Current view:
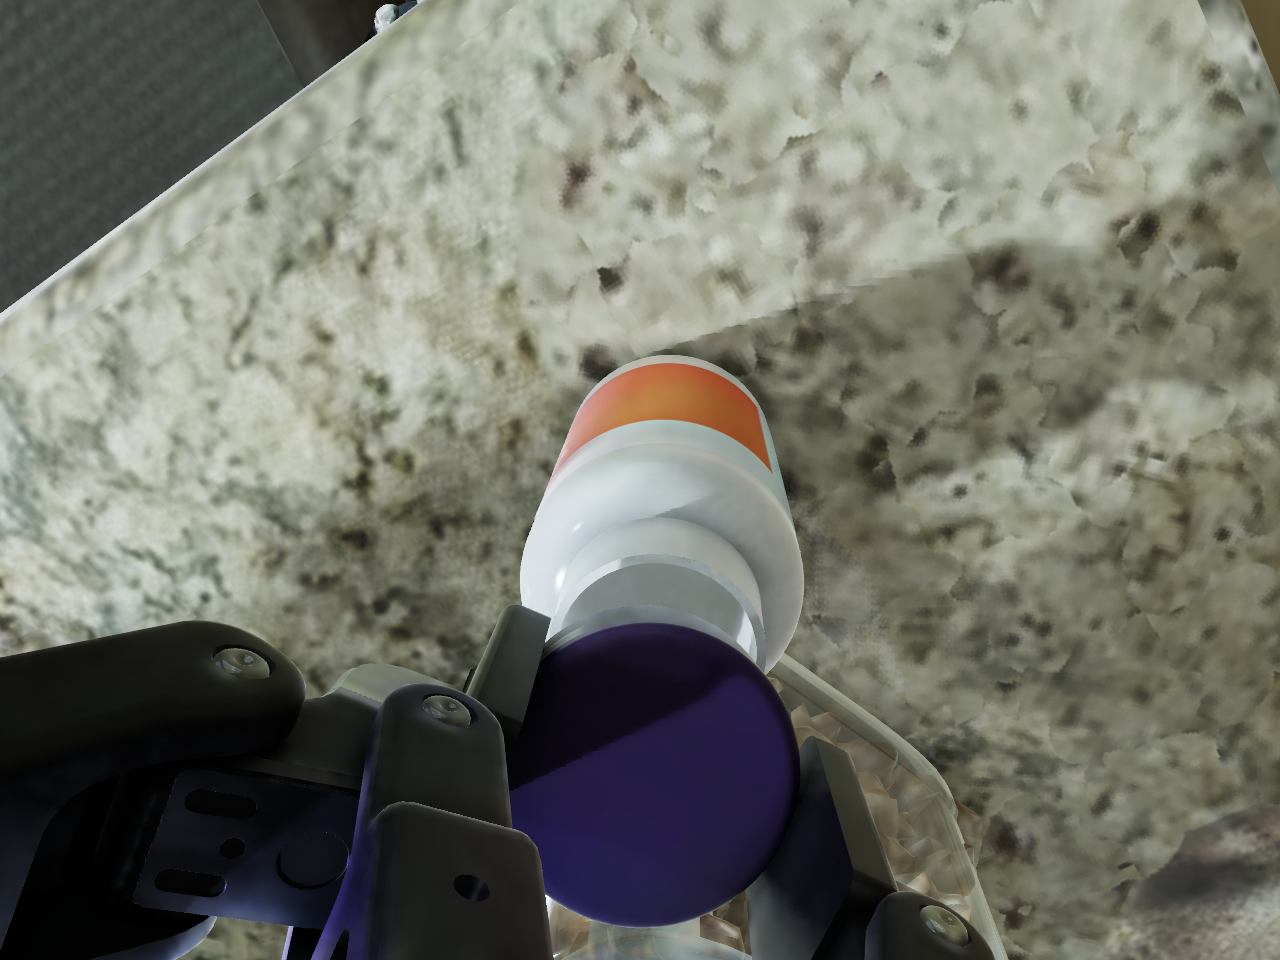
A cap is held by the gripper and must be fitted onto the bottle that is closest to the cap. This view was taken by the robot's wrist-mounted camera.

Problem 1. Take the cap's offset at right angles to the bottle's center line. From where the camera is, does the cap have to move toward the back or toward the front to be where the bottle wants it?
front
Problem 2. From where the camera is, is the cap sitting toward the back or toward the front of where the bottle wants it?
back
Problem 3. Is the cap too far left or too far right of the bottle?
left
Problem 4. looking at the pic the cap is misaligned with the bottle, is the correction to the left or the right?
to the right
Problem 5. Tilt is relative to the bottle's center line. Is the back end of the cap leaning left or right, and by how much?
Right, 6.1°
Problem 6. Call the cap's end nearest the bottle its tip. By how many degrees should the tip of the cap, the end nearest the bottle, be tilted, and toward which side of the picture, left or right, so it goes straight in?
6.1° to the right
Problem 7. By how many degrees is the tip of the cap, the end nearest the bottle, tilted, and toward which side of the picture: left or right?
6.1° to the left
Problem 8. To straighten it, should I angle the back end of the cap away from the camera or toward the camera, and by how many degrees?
Away from the camera, 16.2 degrees
